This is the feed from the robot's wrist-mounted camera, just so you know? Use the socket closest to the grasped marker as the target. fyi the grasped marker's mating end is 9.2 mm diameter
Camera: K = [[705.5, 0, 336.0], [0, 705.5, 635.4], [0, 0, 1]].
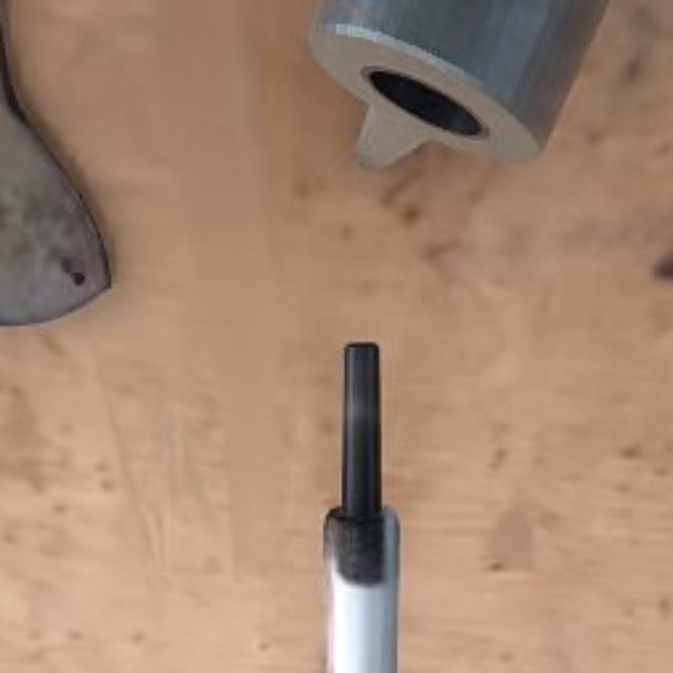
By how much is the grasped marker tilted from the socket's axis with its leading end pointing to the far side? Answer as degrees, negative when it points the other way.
+3

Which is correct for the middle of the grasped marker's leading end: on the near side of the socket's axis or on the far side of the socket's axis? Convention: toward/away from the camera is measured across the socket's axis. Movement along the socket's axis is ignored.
Near side

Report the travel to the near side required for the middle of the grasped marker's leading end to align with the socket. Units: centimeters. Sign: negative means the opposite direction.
-0.29

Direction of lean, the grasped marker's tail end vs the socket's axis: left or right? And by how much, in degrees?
Right, 23°
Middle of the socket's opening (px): (425, 104)
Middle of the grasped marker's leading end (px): (362, 342)
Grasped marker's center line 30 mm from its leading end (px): (361, 601)
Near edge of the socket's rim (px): (431, 87)
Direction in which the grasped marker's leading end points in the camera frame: [-0.01, -0.92, -0.39]
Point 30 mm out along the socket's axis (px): (316, 398)
